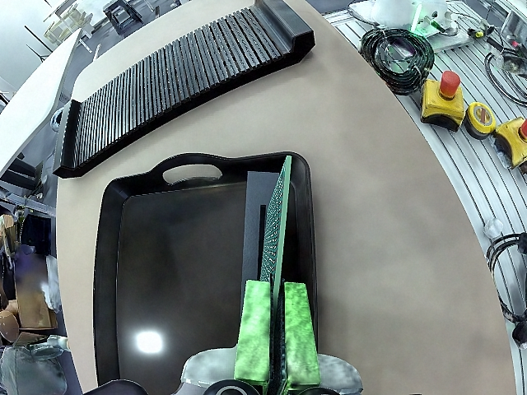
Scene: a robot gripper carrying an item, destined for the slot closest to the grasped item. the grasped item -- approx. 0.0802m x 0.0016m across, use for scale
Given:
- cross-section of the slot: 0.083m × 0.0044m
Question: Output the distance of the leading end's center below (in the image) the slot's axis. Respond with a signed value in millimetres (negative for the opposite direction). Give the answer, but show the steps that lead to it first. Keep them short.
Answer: Leading end at x=263, y=261, slot at x=260, y=258
Gap along the axis ≈ 1.3 mm
Pushed straight in, it lands at x=262, y=261
Its miss has a component of 3.2 px toward the bottom of the picture
Scale that way ≈ 1.3 px/mm
Offset = 3.2 / 1.3 = 2.5 mm
Answer: 2.5
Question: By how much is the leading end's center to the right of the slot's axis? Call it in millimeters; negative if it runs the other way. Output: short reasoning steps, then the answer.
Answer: Leading end at x=263, y=261, slot at x=260, y=258
Gap along the axis ≈ 1.3 mm
Pushed straight in, it lands at x=262, y=261
Its miss has a component of 2.0 px to the right
Scale that way ≈ 1.31 px/mm
Offset = 2.0 / 1.31 = 1.5 mm
Answer: 1.5
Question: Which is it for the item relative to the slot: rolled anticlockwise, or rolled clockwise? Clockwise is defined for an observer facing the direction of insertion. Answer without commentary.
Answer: clockwise
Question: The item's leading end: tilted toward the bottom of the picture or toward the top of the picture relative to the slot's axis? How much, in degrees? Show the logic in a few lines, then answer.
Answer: Leading end at x=263, y=261
50 mm back along its center line: x=266, y=266
If it were straight, that would be at x=267, y=265
The difference has a component of 1.1 px toward the bottom of the picture
At about 1.75 px/mm, that's 1.1 / 1.75 = 0.6 mm
Its back end leans asin(0.6 / 50) = 1° that way, so its leading end points toward the top of the picture
Answer: 1 degree up
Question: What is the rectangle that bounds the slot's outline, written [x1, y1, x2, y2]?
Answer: [255, 204, 266, 311]
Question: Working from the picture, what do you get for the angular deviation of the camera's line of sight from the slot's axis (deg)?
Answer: 3
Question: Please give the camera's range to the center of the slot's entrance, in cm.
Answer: 19.7 cm
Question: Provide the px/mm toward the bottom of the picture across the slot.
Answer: 1.3
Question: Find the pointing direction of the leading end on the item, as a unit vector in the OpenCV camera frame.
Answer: [-0.04, 0.19, 0.98]
